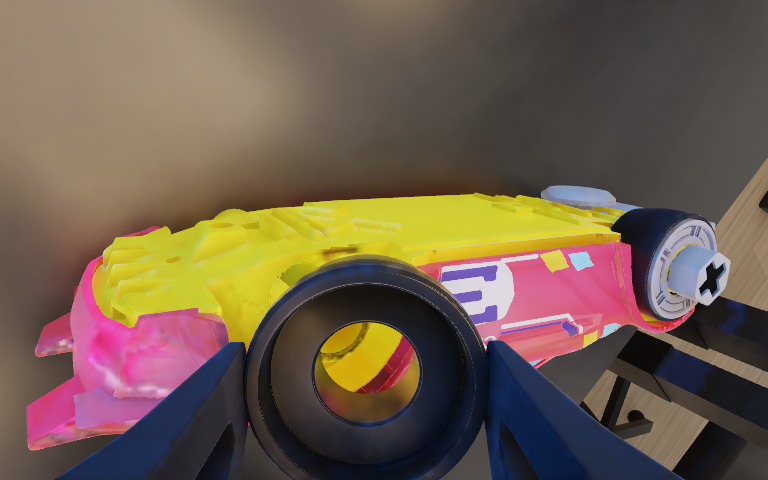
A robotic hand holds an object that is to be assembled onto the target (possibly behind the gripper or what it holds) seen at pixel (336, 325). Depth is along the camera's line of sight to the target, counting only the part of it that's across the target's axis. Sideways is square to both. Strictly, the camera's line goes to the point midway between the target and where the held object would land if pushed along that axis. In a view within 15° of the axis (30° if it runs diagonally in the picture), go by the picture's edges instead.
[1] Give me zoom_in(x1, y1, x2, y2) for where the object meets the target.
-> zoom_in(230, 150, 560, 480)
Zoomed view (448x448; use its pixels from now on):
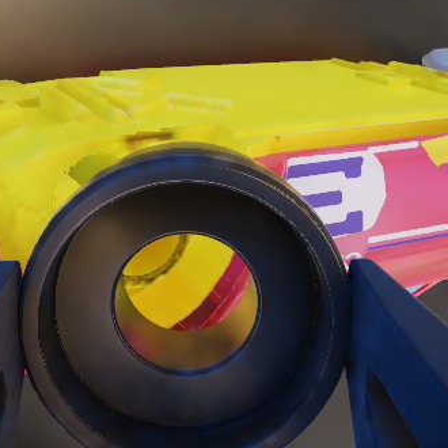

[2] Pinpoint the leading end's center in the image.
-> [186, 270]

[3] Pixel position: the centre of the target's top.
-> [144, 238]

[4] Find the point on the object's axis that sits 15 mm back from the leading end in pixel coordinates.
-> [186, 303]

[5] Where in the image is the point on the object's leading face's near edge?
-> [99, 171]

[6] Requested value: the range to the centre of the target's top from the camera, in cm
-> 14.0 cm

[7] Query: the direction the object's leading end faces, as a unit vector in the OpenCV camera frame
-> [-0.03, -0.13, 0.99]

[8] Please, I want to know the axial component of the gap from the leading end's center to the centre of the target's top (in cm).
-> 1.60

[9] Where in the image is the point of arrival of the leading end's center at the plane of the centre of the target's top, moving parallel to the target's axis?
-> [147, 235]

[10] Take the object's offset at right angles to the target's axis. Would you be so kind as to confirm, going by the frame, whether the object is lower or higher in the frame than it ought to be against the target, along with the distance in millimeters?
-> Higher, 0.8 mm

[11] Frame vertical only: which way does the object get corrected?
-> Toward the bottom

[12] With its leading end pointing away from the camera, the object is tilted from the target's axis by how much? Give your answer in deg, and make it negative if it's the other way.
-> 24

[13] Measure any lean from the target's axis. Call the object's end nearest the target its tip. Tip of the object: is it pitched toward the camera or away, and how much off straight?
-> Away, 24°
